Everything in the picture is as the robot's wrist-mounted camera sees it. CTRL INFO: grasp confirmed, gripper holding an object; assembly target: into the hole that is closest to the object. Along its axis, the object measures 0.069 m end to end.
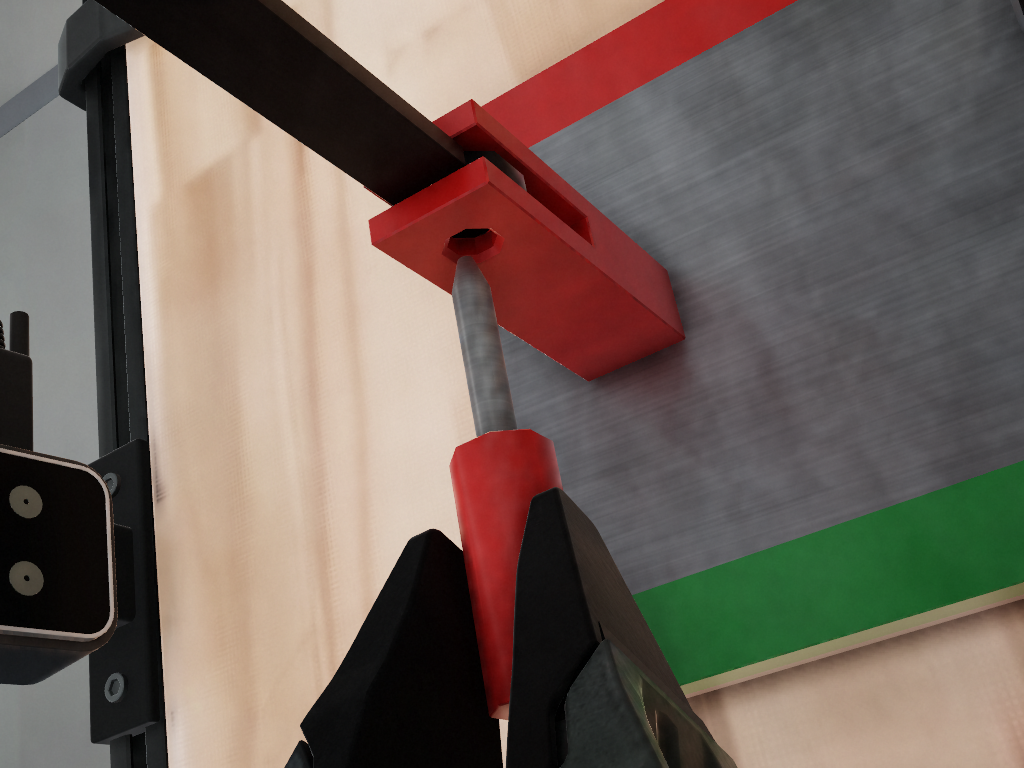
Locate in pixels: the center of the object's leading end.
(465, 259)

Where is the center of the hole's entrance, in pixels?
(473, 246)

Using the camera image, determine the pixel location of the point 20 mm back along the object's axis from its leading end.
(485, 371)

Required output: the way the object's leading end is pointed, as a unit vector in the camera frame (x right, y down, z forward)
[-0.17, -0.87, 0.46]

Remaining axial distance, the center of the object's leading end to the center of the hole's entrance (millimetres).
3.6 mm

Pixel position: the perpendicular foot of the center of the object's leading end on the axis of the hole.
(476, 265)

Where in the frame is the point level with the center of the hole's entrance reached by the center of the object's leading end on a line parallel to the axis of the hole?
(461, 239)

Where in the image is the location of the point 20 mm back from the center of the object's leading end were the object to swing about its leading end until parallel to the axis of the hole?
(485, 372)

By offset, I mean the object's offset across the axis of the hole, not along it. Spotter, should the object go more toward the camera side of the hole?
No

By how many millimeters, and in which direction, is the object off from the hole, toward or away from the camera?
2.3 mm toward the camera

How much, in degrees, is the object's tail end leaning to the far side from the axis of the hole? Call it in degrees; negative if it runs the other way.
-1

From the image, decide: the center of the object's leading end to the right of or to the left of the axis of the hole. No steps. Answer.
left

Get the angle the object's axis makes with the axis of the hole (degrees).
1
